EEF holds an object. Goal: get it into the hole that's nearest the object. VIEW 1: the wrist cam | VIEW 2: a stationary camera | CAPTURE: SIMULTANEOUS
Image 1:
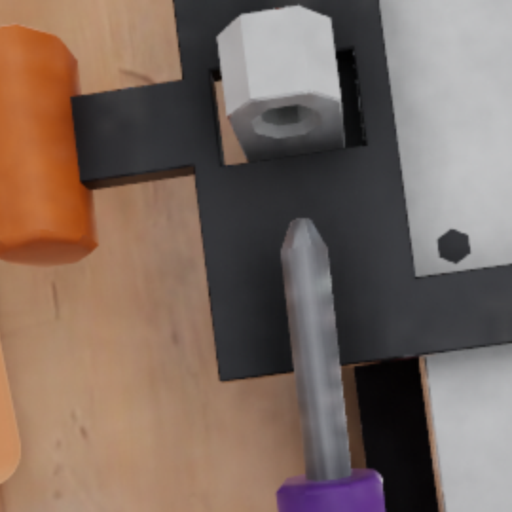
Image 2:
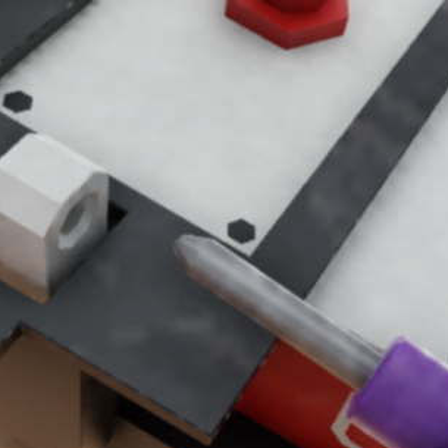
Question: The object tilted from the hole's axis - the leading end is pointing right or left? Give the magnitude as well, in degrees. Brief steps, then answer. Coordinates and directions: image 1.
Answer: Leading end at [300, 219]
30 mm back along its center line: [325, 445]
If it were straight, that would be at [329, 446]
The difference has a component of 4.1 px left
At about 7.57 px/mm, that's 4.1 / 7.57 = 0.5 mm
Its back end leans asin(0.5 / 30) = 1° that way, so its leading end points right
Answer: 1° right
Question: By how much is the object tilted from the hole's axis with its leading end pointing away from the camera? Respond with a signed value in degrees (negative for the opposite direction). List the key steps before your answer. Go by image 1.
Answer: If it were straight, the object would be seen about 73° from end-on
It's seen about 79° from end-on
Its back end leans 79 - 73 = 6° away from the camera, so its leading end points towards the camera
Answer: -6
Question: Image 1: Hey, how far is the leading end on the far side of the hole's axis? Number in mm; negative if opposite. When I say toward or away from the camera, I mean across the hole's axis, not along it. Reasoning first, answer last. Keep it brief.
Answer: Image 1: leading end at [300, 219], hole at [287, 121]
Image 2: leading end at [177, 241], hole at [78, 219]
Let g be the gap along the axis, d the offset away from image 1's camera, and s the offset to the right in image 1
s ≈ 0.1 mm
In image 1 it looks 12.1 mm out along the axis: 0.92 g + 0.4 d = 12.1
In image 2 it looks -4.7 mm across the axis (down is positive): 0.56 d - 0.83 s = -4.7
Solving: g = 16.7 mm, d = -8.2 mm
Answer: -8.2
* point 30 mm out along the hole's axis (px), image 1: [313, 328]
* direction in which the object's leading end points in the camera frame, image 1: [-0.11, -0.99, -0.06]
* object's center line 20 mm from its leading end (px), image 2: [290, 318]
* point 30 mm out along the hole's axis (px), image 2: [244, 318]
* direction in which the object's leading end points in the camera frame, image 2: [-0.83, -0.56, 0.00]
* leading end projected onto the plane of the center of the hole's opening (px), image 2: [81, 184]
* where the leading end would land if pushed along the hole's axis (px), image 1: [284, 95]
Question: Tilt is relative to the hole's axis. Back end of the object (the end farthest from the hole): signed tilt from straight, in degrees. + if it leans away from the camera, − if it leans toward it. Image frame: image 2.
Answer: 4°
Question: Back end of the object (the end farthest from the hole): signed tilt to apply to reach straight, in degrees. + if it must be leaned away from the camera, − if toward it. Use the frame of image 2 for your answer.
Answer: -4°
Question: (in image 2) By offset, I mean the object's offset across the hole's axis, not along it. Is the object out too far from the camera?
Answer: No
